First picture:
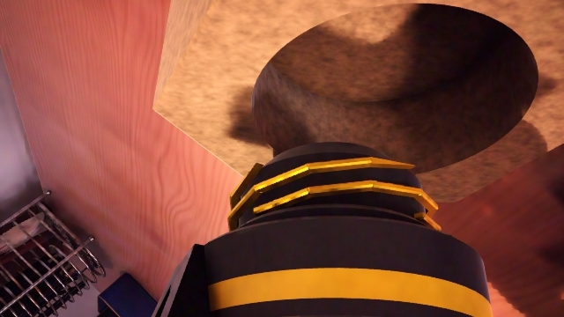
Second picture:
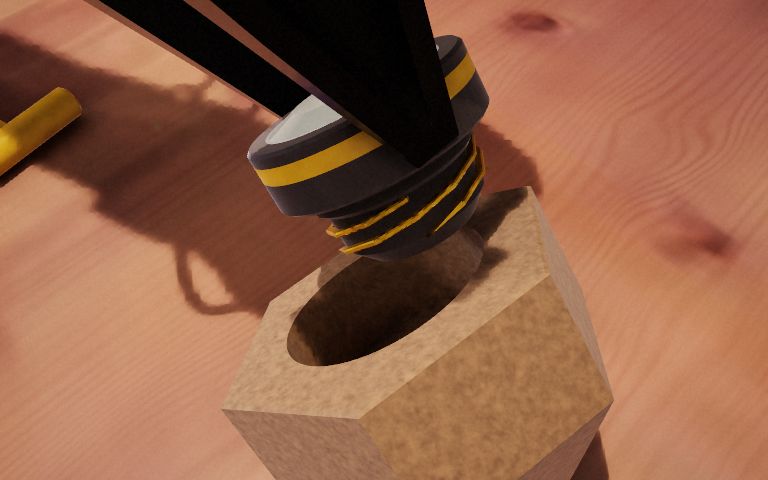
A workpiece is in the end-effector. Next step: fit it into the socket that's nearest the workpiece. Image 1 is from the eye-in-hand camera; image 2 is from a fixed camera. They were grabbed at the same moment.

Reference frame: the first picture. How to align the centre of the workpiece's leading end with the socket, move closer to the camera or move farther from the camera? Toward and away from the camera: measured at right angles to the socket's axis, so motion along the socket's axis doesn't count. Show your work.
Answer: The first picture: leading end at (330, 178), socket at (389, 109)
The second picture: leading end at (423, 227), socket at (382, 289)
Let g be the gap along the axis, d the offset away from the first picture's camera, and s the offset to the right in the first picture
s ≈ -12.4 mm
In the first picture it looks 12.0 mm out along the axis: 0.81 g + 0.59 d + 0.04 s = 12.0
In the second picture it looks 15.6 mm across the axis (right is positive): 0.68 d - 0.74 s = 15.6
Solving: g = 8.5 mm, d = 9.4 mm
Final answer: closer

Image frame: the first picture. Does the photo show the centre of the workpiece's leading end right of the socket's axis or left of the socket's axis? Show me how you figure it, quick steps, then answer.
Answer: Leading end at (330, 178), socket at (389, 109)
Gap along the axis ≈ 8.5 mm
Pushed straight in, it lands at (328, 142)
Its miss has a component of 62.7 px left
Scale that way ≈ 5.06 px/mm
Offset = 62.7 / 5.06 = 12.4 mm
Final answer: left
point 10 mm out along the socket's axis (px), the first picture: (394, 154)
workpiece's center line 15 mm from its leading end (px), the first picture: (331, 248)
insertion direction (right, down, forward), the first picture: [0.01, -0.85, 0.53]
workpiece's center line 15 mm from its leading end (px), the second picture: (393, 172)
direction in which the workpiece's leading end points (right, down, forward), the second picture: [0.46, 0.82, 0.35]
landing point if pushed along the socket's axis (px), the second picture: (439, 256)
